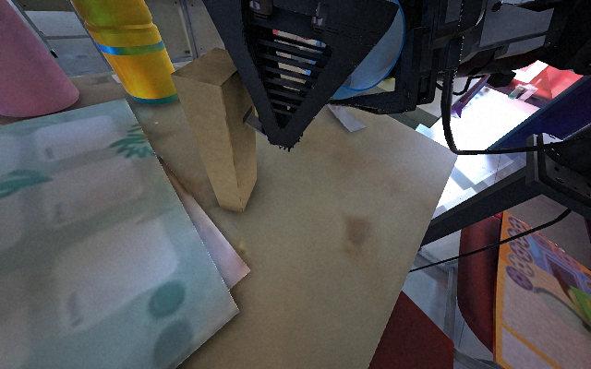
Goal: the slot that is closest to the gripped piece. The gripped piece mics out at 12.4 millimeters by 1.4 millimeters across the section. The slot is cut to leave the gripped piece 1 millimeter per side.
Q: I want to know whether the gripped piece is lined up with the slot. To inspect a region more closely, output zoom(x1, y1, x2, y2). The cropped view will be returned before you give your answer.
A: zoom(190, 70, 290, 170)
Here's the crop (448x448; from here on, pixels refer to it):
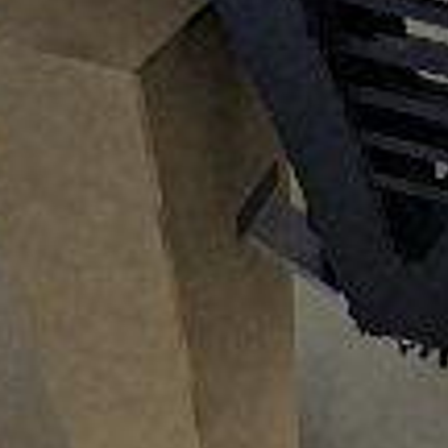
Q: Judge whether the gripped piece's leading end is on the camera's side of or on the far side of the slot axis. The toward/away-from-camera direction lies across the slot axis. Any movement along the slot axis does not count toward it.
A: Camera's side
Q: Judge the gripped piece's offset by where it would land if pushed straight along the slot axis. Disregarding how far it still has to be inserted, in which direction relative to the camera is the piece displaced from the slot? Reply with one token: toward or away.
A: toward
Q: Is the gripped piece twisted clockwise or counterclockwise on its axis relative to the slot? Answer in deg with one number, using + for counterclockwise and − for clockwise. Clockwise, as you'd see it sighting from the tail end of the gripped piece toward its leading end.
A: -4
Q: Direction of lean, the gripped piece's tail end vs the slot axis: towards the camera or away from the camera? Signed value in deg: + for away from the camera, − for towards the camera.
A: 11
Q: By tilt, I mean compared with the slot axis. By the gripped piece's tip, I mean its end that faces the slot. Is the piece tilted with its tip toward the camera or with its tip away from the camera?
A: It's tilted 11° with its tip toward the camera.
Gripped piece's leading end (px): [261, 216]
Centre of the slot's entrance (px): [258, 199]
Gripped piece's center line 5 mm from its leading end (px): [291, 237]
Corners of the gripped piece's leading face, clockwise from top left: [278, 194], [274, 202], [243, 240], [247, 233]
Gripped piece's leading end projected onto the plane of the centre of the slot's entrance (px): [245, 213]
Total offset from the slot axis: 5.4 mm
